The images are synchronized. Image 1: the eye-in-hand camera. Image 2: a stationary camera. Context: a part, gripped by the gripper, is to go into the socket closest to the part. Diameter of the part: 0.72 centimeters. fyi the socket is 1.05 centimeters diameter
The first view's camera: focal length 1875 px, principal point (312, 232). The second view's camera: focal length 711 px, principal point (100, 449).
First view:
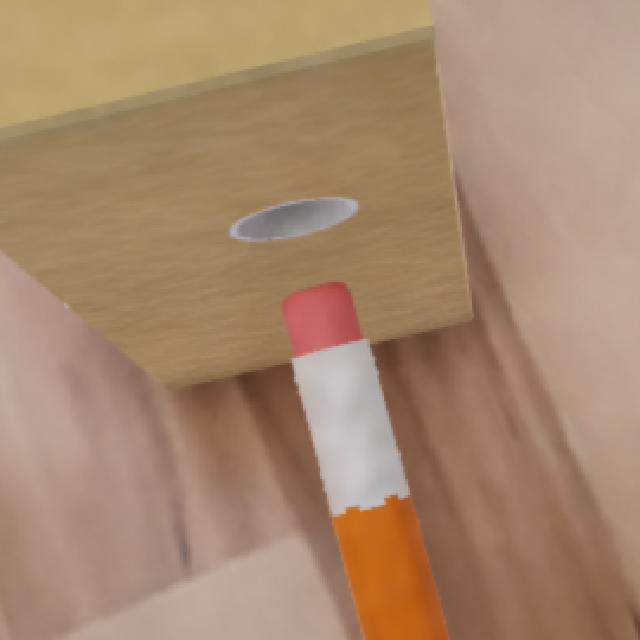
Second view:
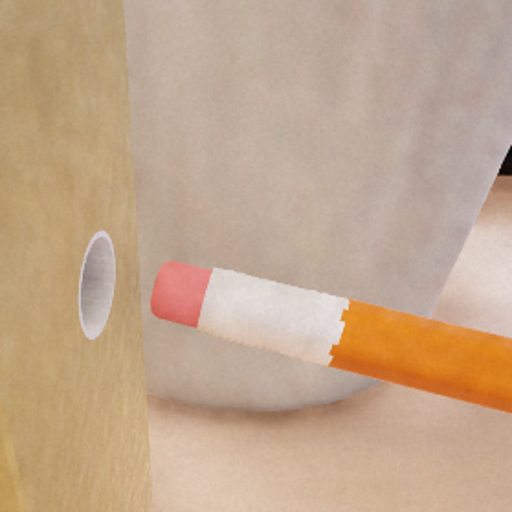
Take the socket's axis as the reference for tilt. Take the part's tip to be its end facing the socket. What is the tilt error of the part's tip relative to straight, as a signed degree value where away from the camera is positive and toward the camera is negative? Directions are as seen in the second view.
-7.6°

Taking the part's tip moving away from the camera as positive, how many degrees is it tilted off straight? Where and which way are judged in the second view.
-7.6°

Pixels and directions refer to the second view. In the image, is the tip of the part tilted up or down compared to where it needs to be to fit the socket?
up

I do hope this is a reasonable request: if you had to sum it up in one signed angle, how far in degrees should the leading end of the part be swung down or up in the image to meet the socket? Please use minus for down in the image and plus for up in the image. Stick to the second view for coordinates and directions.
-7.5°
